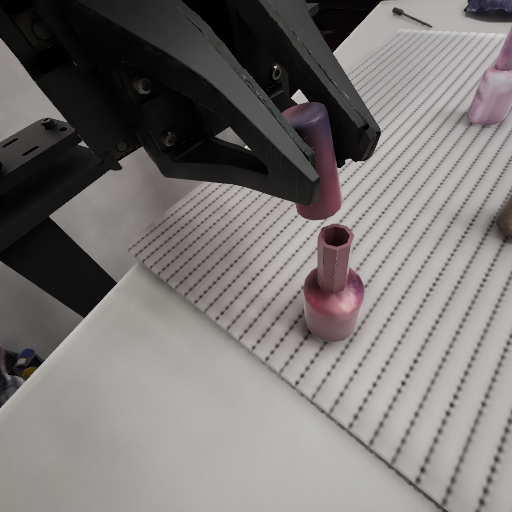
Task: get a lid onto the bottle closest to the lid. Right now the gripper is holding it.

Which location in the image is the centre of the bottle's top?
(335, 236)
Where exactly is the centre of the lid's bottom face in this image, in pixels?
(319, 206)
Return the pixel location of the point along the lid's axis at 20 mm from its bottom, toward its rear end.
(308, 157)
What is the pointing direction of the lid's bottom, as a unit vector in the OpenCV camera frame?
[0.32, 0.63, 0.71]
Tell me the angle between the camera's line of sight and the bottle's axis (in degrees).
41°
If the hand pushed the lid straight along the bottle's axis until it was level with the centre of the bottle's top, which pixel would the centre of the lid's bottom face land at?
(319, 217)
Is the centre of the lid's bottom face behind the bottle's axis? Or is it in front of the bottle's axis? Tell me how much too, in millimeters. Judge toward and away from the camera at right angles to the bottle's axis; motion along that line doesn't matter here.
behind, 9.0 mm
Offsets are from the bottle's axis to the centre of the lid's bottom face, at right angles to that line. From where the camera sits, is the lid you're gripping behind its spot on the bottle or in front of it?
Behind
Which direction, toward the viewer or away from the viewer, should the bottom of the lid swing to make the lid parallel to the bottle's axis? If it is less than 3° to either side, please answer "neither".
neither
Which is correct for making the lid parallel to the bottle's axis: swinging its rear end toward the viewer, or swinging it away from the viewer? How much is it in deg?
toward, 2°
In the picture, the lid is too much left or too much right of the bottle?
Too much left
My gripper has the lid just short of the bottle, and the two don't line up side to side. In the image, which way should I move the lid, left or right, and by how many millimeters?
Right, 6.1 mm
